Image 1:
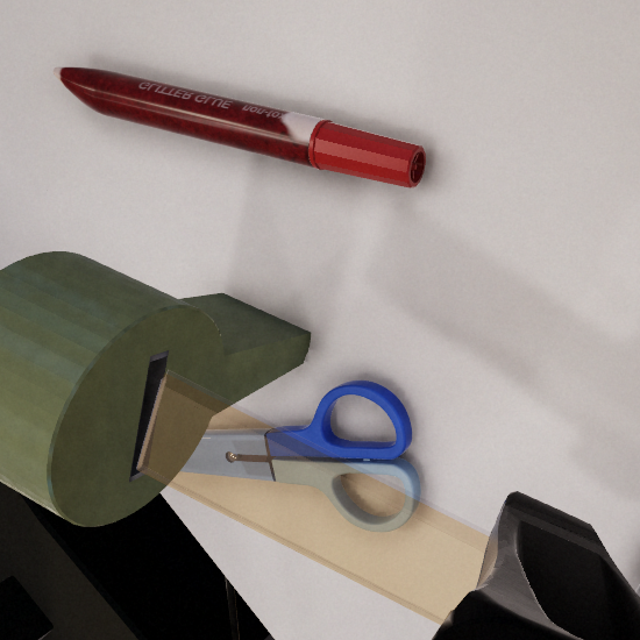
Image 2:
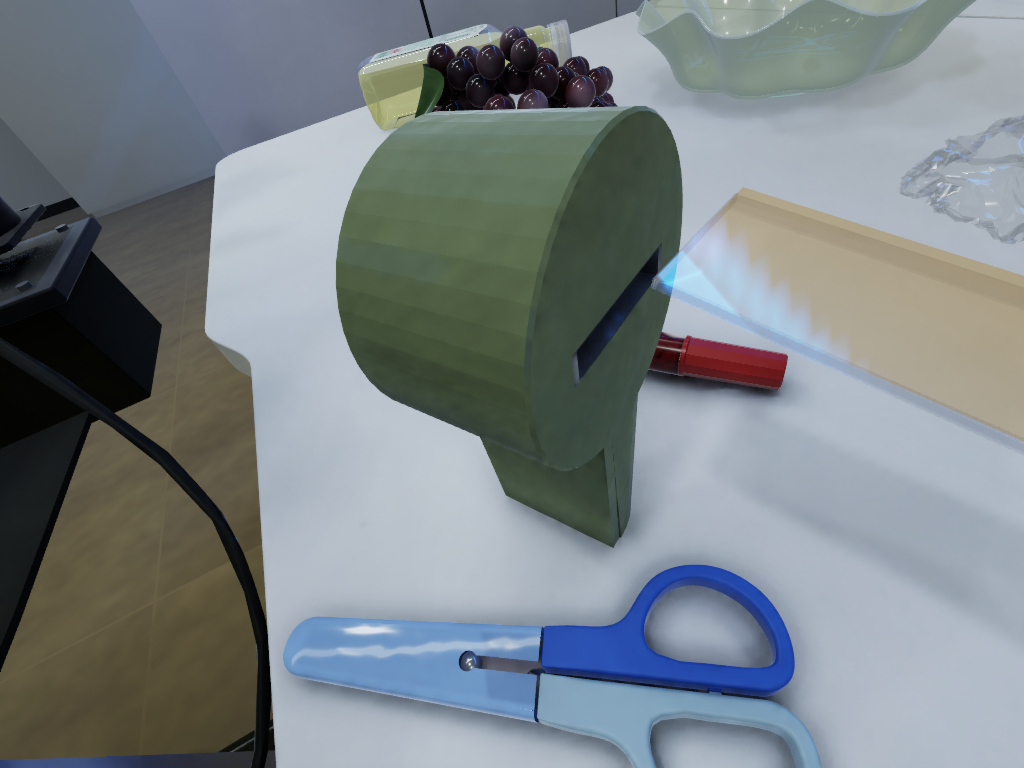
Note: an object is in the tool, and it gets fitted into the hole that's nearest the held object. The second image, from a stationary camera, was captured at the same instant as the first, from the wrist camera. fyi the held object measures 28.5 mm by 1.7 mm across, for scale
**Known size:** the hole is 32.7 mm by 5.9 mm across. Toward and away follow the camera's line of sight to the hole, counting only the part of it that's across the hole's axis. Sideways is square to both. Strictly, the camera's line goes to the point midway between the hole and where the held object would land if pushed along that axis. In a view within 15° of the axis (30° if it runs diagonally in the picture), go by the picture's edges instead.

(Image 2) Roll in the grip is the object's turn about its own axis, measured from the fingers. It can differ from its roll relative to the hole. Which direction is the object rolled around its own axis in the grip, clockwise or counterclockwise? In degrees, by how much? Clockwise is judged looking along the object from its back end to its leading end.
4 degrees counterclockwise
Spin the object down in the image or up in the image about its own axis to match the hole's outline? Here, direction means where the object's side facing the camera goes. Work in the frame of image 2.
up
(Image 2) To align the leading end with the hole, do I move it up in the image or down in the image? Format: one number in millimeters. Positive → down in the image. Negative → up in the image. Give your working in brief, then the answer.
Leading end at (699, 233), hole at (622, 308)
Gap along the axis ≈ 9.3 mm
Pushed straight in, it lands at (641, 226)
Its miss has a component of 83.3 px up in the image
Scale that way ≈ 6.2 px/mm
Offset = 83.3 / 6.2 = 13.4 mm
So: 13.4
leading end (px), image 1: (150, 420)
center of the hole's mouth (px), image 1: (148, 417)
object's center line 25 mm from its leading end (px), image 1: (247, 470)
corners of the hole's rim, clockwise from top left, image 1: (150, 361), (167, 356), (147, 468), (130, 477)
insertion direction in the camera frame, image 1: [-0.88, -0.39, 0.26]
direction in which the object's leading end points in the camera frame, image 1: [-0.89, -0.45, 0.04]
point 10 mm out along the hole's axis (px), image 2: (681, 320)
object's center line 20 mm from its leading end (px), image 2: (836, 284)
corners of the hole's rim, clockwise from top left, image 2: (658, 247), (657, 275), (579, 380), (576, 351)
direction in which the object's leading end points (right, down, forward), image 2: [-0.76, -0.49, 0.43]
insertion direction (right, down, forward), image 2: [-0.82, -0.28, 0.50]
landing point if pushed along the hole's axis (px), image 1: (119, 404)
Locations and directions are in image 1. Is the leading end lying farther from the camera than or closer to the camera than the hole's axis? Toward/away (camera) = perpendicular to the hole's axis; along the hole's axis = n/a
closer
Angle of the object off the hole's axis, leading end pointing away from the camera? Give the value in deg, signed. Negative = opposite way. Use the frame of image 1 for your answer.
-13
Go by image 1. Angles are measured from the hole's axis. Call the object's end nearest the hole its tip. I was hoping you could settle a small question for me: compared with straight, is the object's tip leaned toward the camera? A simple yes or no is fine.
Yes
